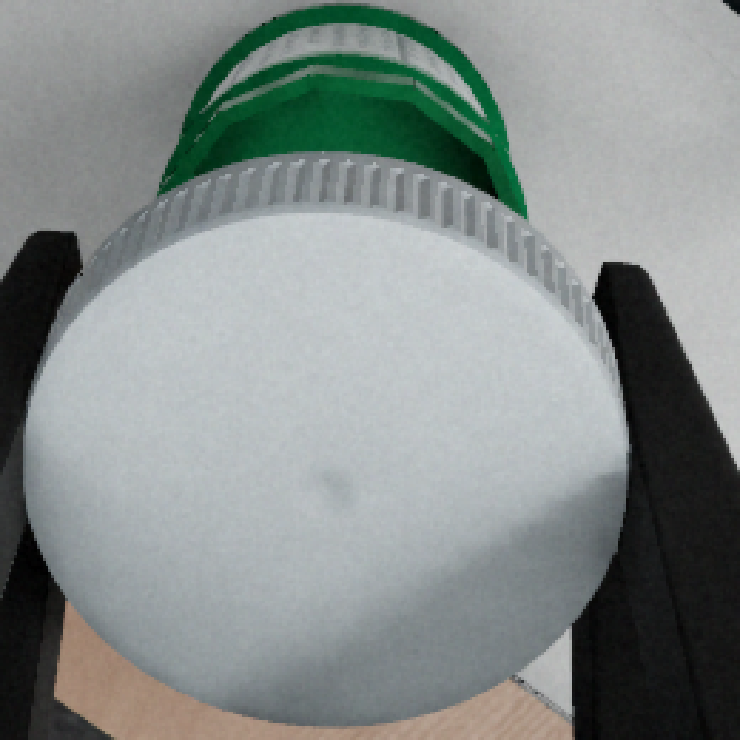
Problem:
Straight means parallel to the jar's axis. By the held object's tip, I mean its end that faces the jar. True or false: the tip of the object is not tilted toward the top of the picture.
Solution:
False
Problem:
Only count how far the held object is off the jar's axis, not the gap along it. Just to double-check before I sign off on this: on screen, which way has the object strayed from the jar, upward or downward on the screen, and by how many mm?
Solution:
Downward, 2.2 mm
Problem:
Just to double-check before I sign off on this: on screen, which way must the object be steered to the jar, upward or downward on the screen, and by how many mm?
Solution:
Upward, 2.2 mm
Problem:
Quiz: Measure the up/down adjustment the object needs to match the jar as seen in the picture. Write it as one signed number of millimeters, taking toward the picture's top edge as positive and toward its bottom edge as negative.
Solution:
+2.2 mm
